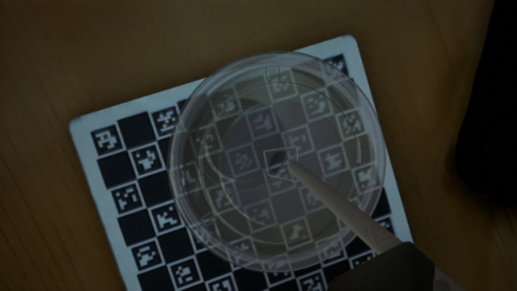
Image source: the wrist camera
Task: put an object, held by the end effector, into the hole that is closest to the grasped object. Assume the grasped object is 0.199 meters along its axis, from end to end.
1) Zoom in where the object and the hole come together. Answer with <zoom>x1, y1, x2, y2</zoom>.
<zoom>240, 120, 340, 220</zoom>
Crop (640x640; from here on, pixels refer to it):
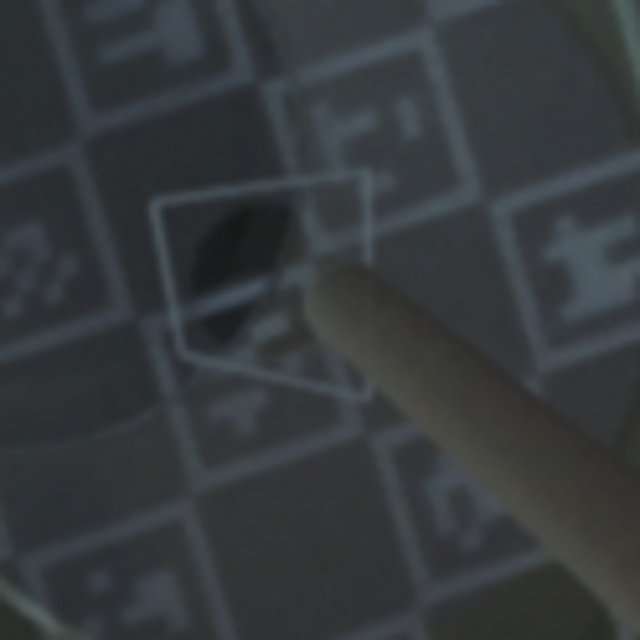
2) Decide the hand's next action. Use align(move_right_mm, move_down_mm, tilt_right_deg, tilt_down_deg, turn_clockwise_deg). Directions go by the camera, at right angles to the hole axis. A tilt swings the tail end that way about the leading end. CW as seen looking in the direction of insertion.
align(-3.5, -1.3, 3, -3, 0)
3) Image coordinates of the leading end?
[347, 302]
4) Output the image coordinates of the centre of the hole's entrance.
[290, 280]
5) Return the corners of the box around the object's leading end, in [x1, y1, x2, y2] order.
[304, 259, 389, 345]
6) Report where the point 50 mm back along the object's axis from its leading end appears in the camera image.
[505, 437]
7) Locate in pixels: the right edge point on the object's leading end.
[389, 302]
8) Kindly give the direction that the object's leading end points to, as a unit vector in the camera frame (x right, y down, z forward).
[-0.11, -0.11, 0.99]
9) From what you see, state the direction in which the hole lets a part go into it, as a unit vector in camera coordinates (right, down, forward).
[-0.16, -0.06, 0.99]
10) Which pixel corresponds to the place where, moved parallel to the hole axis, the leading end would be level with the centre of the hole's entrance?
[339, 298]
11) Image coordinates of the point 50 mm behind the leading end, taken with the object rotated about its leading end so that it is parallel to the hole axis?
[548, 395]
